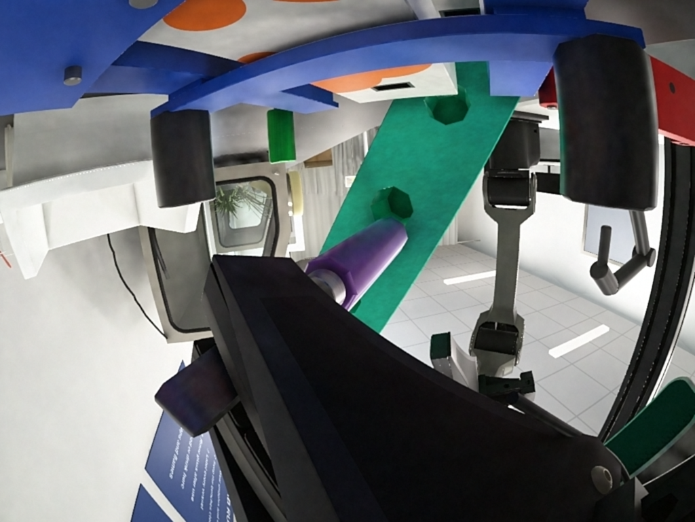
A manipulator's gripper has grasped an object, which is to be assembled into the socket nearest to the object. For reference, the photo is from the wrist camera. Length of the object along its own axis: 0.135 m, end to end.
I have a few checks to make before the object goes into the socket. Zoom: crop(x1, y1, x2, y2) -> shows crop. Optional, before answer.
crop(340, 170, 480, 310)
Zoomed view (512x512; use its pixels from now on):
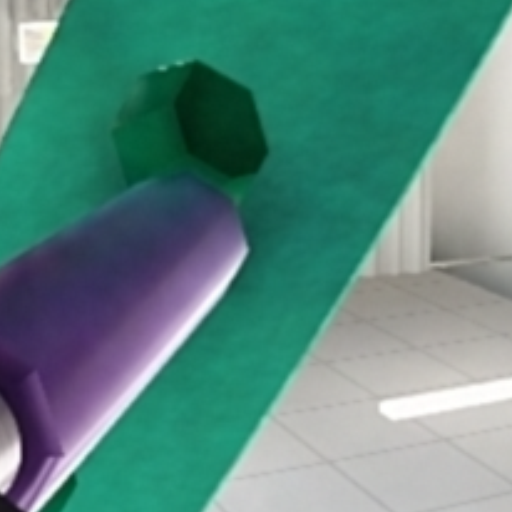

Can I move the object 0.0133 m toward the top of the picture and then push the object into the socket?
Yes. It's already straight, so go ahead.
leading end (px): (182, 236)
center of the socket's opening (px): (188, 140)
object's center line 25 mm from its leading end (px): (130, 280)
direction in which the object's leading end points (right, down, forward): [0.38, -0.29, 0.88]
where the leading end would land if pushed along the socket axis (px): (187, 232)
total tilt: 0 degrees
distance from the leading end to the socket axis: 0.0134 m
